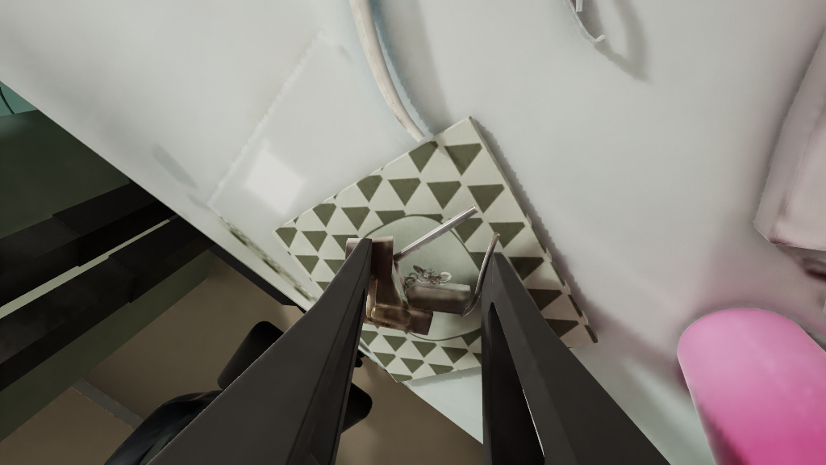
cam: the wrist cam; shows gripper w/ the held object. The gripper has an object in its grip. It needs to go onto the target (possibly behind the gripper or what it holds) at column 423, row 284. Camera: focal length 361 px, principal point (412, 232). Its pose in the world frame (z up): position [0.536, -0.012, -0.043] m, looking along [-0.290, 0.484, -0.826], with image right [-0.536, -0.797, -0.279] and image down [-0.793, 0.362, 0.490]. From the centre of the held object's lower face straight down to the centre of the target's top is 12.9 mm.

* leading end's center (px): (414, 276)
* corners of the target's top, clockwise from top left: (270, 232), (472, 111), (598, 343), (395, 384)
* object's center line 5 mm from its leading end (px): (413, 286)
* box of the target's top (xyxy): [270, 111, 598, 384]
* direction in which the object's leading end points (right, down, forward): [0.04, -0.50, 0.86]
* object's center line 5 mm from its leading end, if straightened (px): (409, 285)
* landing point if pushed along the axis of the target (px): (423, 256)
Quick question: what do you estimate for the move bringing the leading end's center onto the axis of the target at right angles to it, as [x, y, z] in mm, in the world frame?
[-11.0, 7.2, 0.0]
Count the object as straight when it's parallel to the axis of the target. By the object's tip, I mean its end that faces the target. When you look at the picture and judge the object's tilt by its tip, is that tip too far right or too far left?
The tip is too far left.
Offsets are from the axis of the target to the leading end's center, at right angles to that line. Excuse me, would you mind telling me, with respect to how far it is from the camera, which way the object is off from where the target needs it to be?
Too near the camera
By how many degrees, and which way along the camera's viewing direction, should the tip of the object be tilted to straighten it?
5° toward the camera
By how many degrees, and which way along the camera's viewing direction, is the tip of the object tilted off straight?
5° away from the camera
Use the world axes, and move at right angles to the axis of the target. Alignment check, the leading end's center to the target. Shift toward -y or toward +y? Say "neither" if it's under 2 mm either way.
+y
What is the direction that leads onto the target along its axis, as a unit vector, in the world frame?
[0.00, 0.00, -1.00]
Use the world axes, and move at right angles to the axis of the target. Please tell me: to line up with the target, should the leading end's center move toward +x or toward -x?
-x
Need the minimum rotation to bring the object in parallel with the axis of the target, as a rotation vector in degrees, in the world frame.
[-12, 7, 0]
